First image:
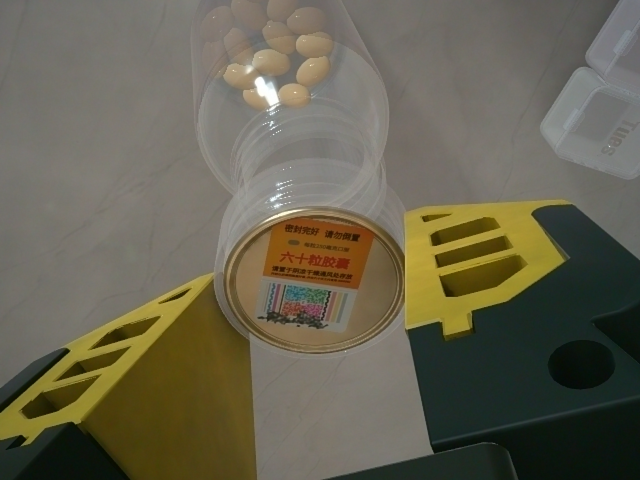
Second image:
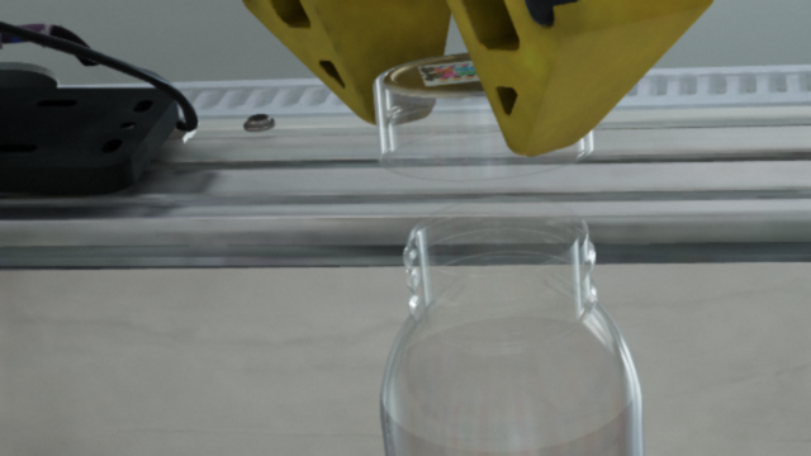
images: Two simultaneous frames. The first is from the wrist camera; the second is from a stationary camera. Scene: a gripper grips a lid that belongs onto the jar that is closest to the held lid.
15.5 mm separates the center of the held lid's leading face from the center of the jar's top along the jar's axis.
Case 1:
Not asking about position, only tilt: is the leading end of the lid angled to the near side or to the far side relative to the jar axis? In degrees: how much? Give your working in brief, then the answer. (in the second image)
Leading end at (486, 152)
10 mm back along its center line: (482, 98)
If it were straight, that would be at (482, 100)
The difference has a component of 3.1 px to the far side
At about 2.04 px/mm, that's 3.1 / 2.04 = 1.5 mm
Its rear end leans asin(1.5 / 10) = 9° that way, so its leading end points to the near side
Answer: Near side, 9 degrees
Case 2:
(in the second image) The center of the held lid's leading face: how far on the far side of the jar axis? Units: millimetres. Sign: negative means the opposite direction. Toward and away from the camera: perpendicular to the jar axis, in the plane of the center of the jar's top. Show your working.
The second image: leading end at (486, 152), jar at (497, 233)
The first image: leading end at (315, 241), jar at (313, 197)
Let g be the gap along the axis, d the offset away from the second image's camera, and s the offset to the right in the second image
s ≈ -0.7 mm
In the second image it looks 14.8 mm out along the axis: 0.9 g + 0.44 d = 14.8
In the first image it looks -2.0 mm across the axis (right is positive): -0.86 d + 0.5 s = -2.0
Solving: g = 15.5 mm, d = 1.9 mm
Answer: +1.9
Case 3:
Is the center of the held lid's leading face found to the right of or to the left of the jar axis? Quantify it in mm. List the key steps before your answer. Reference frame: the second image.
Leading end at (486, 152), jar at (497, 233)
Gap along the axis ≈ 15.5 mm
Pushed straight on, it lands at (492, 229)
Its miss has a component of 3.9 px left
Scale that way ≈ 5.45 px/mm
Offset = 3.9 / 5.45 = 0.7 mm
Answer: Left, 0.7 mm
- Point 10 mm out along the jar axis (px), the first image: (321, 223)
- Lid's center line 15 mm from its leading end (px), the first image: (316, 287)
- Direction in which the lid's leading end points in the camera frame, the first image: [-0.02, -0.57, 0.82]
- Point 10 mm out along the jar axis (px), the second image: (493, 184)
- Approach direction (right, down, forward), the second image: [0.10, 0.90, 0.43]
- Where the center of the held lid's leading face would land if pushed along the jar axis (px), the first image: (304, 198)
